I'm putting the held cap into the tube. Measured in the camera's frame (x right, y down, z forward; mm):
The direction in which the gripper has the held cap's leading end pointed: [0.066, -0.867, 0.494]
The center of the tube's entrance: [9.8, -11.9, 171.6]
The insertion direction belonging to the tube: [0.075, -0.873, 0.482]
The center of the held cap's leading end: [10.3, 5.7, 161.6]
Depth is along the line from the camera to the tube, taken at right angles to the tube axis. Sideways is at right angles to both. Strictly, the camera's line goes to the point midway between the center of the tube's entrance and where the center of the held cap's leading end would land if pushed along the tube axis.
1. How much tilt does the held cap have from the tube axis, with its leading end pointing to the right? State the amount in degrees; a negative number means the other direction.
-1
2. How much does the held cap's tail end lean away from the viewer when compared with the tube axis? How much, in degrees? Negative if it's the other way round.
-1
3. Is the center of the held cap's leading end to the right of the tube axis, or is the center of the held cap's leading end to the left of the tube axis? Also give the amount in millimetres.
right, 2.0 mm
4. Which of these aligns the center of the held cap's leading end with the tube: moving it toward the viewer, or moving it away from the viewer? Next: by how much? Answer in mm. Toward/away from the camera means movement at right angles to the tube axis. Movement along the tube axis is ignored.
away, 0.2 mm
